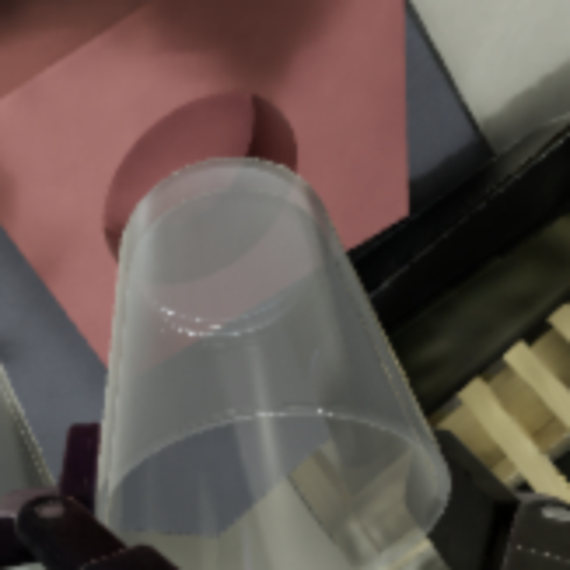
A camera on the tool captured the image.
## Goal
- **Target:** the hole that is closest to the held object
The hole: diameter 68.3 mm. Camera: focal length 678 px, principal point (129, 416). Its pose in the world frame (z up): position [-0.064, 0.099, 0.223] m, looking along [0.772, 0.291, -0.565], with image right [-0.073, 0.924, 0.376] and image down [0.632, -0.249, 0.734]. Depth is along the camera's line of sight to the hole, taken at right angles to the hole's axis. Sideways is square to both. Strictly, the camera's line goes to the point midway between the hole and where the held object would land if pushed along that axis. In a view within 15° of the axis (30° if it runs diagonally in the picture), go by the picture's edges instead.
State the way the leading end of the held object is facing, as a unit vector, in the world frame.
[0.02, 0.37, -0.93]
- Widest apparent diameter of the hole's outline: 223 px
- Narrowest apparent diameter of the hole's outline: 157 px
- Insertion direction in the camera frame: [-0.38, -0.73, 0.57]
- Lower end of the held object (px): (223, 249)
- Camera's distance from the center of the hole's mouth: 23.0 cm
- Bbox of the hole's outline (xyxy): [103, 92, 297, 284]
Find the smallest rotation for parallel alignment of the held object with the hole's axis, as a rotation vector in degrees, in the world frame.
[-22, 1, 0]
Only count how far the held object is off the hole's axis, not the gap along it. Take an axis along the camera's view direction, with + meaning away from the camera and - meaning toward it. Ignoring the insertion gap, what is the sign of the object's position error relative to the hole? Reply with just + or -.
+
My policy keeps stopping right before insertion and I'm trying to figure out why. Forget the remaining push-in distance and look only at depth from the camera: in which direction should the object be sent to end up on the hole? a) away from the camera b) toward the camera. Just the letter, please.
b
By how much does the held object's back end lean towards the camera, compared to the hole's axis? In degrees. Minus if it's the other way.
+15
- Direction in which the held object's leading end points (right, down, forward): [-0.01, -0.76, 0.64]
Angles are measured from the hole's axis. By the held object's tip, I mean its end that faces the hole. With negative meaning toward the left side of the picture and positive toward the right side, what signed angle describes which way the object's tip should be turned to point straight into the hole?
-16°
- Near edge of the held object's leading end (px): (171, 171)
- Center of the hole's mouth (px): (202, 199)
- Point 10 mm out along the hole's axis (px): (216, 216)
